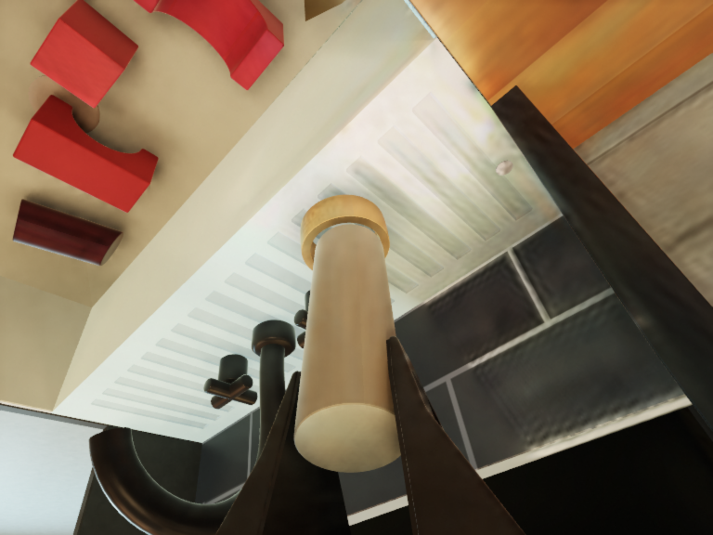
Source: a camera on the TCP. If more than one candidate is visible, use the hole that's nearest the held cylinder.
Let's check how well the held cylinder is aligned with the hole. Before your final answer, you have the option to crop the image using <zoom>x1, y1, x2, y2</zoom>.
<zoom>190, 95, 630, 535</zoom>
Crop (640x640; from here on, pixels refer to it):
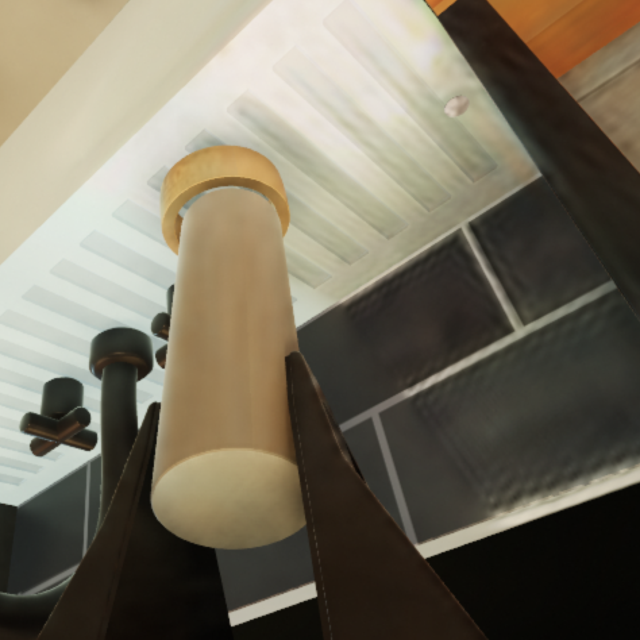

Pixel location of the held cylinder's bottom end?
(231, 231)

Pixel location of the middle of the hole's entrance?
(226, 226)

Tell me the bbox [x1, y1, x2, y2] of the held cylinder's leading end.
[181, 187, 281, 271]

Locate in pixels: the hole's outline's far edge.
(232, 260)

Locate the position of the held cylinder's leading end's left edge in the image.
(182, 237)

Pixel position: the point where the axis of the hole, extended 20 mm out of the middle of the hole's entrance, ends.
(233, 274)

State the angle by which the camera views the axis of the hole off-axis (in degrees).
45

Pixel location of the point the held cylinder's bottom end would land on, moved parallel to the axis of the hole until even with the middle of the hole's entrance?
(227, 207)

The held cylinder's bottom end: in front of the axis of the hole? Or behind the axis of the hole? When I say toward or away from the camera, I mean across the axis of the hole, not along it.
in front

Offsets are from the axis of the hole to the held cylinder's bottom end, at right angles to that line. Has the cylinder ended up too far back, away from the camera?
No

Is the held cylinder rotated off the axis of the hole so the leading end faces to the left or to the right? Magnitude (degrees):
5° right

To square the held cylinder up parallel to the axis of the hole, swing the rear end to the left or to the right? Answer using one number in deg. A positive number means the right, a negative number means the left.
5

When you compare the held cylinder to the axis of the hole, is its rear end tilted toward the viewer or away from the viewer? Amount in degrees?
14° toward

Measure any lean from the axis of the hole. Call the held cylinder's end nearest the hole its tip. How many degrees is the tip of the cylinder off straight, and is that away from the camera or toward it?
14°, away from the camera

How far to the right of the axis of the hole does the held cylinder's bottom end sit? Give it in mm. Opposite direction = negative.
1.2
